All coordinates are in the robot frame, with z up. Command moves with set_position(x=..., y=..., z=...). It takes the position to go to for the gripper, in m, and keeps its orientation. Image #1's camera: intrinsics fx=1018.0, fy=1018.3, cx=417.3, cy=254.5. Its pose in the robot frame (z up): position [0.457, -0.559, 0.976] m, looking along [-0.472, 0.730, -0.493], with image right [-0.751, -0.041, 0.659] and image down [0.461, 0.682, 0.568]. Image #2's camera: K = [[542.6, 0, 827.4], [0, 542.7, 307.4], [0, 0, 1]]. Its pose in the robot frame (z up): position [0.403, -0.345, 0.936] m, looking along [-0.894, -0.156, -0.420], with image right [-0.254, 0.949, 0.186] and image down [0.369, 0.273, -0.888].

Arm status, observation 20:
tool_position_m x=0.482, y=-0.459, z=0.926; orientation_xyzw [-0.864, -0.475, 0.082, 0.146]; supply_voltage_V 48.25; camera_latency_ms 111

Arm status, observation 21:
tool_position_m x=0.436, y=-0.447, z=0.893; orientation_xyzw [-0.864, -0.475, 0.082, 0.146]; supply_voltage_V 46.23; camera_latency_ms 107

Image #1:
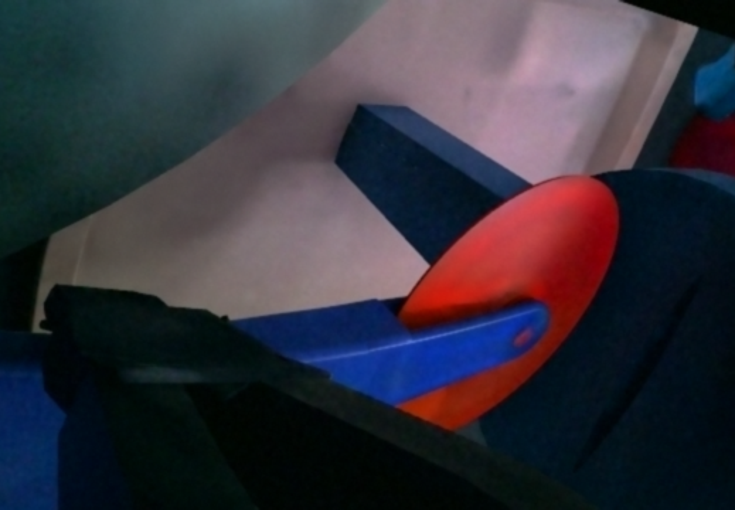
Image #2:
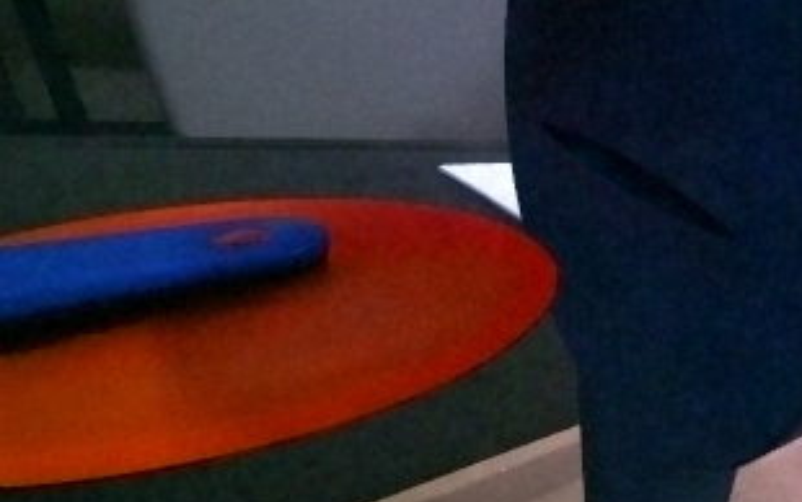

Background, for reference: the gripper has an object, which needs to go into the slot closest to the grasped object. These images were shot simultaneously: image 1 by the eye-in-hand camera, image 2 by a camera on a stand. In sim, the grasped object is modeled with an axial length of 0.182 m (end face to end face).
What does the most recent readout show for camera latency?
107 ms
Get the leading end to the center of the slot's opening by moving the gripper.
set_position(x=0.435, y=-0.435, z=0.907)
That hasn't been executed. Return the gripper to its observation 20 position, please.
set_position(x=0.482, y=-0.459, z=0.926)
